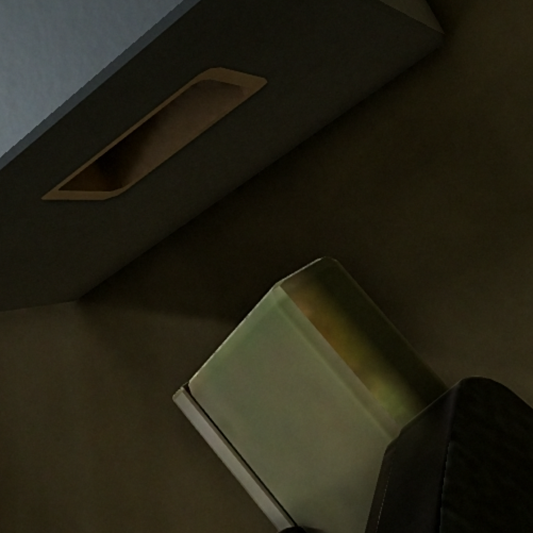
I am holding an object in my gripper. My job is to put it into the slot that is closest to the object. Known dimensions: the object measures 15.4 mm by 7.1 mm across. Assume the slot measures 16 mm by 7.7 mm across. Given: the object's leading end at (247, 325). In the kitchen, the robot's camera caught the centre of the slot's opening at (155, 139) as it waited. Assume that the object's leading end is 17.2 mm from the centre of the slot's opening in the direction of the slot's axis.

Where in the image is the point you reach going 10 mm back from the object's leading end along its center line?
(337, 432)
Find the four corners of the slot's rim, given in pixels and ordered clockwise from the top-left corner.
(56, 190), (199, 76), (254, 88), (118, 191)
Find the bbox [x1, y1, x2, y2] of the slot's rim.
[56, 76, 254, 191]
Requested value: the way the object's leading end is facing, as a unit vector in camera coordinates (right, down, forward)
[-0.64, -0.75, 0.15]
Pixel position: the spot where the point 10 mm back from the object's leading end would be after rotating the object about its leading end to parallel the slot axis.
(309, 451)
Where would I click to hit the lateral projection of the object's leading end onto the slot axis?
(249, 331)
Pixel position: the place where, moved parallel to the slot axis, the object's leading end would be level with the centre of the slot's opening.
(148, 122)
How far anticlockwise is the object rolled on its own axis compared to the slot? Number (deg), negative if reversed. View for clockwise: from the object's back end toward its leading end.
15
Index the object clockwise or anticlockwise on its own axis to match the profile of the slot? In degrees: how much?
clockwise, 15°
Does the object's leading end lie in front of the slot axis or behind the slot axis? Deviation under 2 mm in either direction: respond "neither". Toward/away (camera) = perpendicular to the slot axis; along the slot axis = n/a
in front
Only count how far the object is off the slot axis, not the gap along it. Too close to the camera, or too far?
Too close.
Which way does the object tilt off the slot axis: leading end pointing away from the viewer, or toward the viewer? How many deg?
away, 1°
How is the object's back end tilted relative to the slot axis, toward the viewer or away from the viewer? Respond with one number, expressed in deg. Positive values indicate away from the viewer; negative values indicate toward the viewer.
-1
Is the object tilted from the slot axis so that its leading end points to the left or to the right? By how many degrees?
left, 14°
